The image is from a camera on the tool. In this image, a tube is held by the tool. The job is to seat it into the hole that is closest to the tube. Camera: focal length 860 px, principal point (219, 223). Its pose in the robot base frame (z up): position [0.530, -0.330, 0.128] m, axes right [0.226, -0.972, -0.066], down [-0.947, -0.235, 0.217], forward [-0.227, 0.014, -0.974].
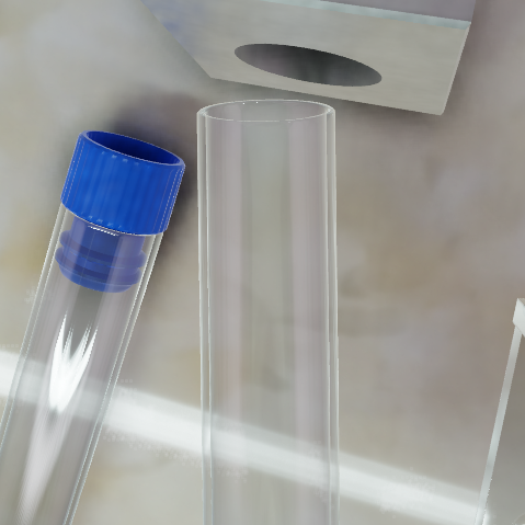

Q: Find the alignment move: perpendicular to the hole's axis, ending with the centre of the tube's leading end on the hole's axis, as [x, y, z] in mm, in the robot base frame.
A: [-0.4, -3.7, -2.2]
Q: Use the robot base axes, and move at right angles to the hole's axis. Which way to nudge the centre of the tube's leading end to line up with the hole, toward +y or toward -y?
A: -y
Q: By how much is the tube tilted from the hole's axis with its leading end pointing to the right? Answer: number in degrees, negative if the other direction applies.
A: -12
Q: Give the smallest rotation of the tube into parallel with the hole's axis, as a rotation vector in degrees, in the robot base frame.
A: [-3, -1, -12]
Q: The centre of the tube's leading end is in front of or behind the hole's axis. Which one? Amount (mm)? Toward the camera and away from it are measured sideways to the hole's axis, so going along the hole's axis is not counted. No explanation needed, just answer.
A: In front, 2.3 mm
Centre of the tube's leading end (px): (265, 111)
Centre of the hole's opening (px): (307, 66)
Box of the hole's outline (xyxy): [234, 43, 381, 86]
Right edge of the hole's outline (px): (381, 80)
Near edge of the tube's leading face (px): (266, 99)
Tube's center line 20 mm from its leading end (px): (268, 292)
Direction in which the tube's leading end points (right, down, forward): [-0.01, -1.00, 0.03]
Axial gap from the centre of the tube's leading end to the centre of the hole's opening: 6.3 mm
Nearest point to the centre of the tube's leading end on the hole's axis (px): (296, 120)
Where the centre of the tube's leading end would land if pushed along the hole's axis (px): (276, 55)
